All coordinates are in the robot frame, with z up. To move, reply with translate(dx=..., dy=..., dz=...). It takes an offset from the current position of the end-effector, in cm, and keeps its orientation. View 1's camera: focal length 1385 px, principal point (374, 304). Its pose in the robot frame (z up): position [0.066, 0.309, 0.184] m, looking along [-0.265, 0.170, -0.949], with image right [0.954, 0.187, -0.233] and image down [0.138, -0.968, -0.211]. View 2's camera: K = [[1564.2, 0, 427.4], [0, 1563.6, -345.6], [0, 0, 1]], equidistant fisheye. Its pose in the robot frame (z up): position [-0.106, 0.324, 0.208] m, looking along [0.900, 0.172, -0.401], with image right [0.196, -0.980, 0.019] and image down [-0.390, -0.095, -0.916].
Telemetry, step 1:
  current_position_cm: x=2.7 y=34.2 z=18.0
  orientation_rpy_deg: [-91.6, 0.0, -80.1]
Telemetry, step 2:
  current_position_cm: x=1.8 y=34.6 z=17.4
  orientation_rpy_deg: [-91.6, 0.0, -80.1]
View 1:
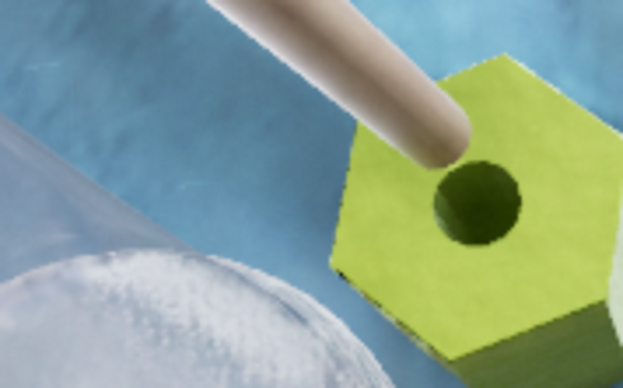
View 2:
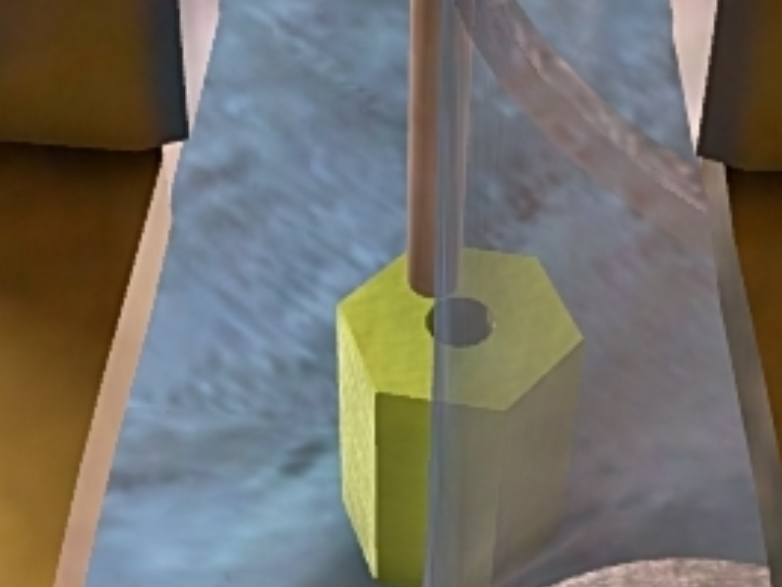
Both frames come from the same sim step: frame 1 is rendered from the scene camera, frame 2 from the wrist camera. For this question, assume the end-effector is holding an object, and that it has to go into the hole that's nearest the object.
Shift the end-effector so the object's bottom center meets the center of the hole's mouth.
translate(dx=0.3, dy=-0.3, dz=-1.0)

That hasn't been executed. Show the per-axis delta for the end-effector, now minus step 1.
x=-0.9 y=0.4 z=-0.6
